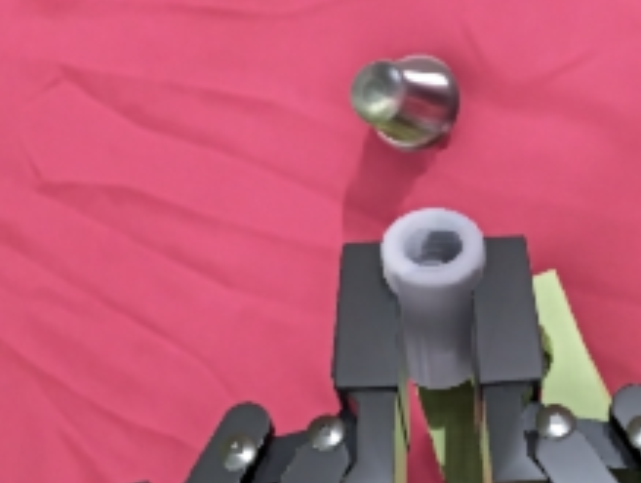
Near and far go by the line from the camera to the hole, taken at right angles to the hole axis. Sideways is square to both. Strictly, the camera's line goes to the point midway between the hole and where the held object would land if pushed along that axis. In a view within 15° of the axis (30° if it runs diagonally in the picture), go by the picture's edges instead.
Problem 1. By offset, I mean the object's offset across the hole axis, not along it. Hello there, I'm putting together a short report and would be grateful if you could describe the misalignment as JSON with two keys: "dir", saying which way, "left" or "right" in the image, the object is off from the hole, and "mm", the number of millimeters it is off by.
{"dir": "left", "mm": 9}
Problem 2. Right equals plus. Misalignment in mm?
-9 mm
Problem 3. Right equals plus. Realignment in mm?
9 mm
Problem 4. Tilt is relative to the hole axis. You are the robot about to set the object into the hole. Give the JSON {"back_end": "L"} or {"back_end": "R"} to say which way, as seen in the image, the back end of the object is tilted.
{"back_end": "R"}
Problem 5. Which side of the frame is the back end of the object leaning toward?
Right
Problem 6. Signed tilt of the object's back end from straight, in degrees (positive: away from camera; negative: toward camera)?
+7°
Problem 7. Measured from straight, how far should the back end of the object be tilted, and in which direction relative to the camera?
7°, toward the camera
